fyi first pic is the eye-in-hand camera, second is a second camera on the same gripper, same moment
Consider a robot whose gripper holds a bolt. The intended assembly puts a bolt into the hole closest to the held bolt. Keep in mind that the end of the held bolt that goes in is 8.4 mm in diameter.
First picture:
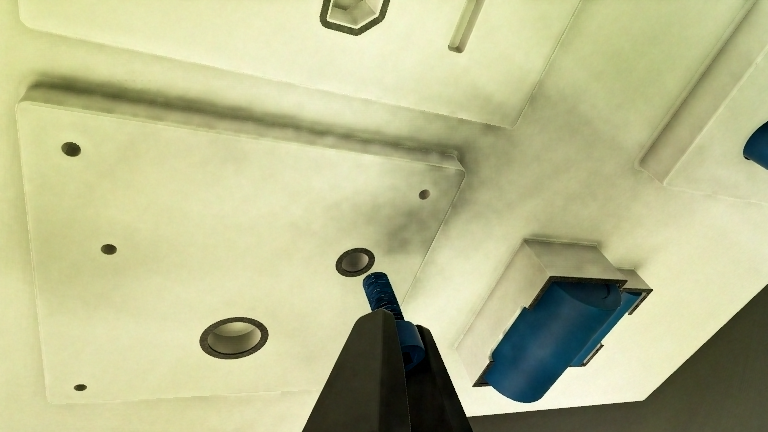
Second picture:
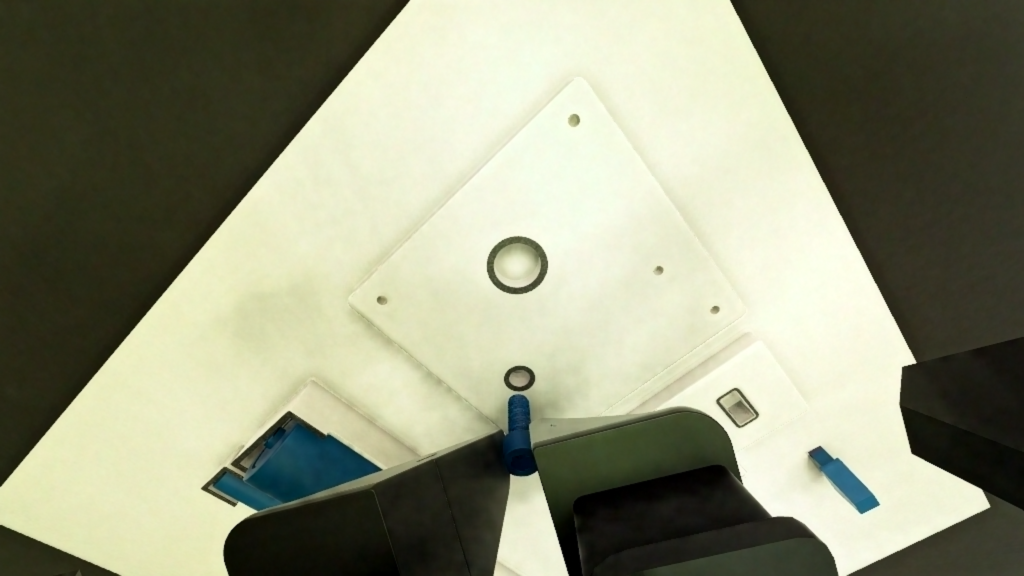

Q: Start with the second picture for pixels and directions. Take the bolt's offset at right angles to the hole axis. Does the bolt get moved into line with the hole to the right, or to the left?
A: right
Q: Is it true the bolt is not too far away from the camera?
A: No
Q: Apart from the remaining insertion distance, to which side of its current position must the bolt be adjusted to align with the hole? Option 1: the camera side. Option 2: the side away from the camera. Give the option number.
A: 1
